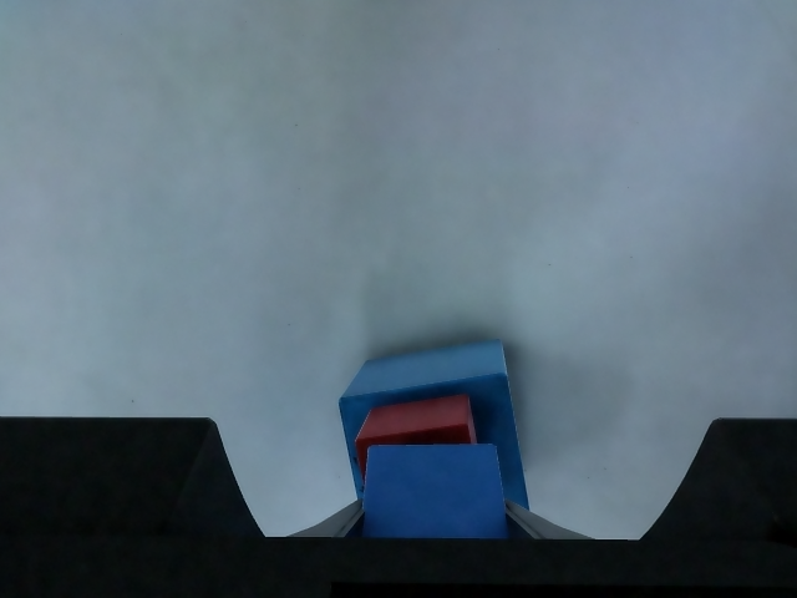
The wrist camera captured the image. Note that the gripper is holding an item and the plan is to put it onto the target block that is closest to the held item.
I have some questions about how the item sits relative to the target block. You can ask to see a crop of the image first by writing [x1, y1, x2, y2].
[300, 308, 590, 598]
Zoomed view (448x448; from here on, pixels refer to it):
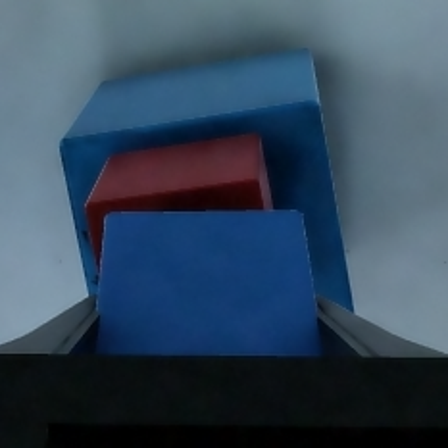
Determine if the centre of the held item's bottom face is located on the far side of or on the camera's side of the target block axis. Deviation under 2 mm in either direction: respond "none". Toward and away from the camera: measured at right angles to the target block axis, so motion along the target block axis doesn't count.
camera's side
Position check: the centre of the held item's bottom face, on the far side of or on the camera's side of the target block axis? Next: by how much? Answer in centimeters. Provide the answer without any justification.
0.28 cm to the camera's side
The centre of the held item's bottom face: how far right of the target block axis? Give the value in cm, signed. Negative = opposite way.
0.28
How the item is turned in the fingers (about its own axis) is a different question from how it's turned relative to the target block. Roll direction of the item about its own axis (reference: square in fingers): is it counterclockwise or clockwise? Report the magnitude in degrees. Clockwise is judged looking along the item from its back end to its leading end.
1 deg counterclockwise
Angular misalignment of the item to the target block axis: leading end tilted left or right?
left
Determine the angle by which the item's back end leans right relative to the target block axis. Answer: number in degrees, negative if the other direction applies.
7
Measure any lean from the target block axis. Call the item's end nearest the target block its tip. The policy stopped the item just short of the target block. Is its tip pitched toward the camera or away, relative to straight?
Its tip is pitched toward the camera.
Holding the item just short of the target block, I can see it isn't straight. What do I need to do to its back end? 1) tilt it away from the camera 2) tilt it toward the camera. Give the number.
2
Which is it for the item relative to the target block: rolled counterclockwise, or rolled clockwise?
clockwise
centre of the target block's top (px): (187, 280)
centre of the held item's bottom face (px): (204, 282)
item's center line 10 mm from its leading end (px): (205, 331)
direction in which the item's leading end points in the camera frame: [0.03, -0.47, 0.88]
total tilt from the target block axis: 20 deg
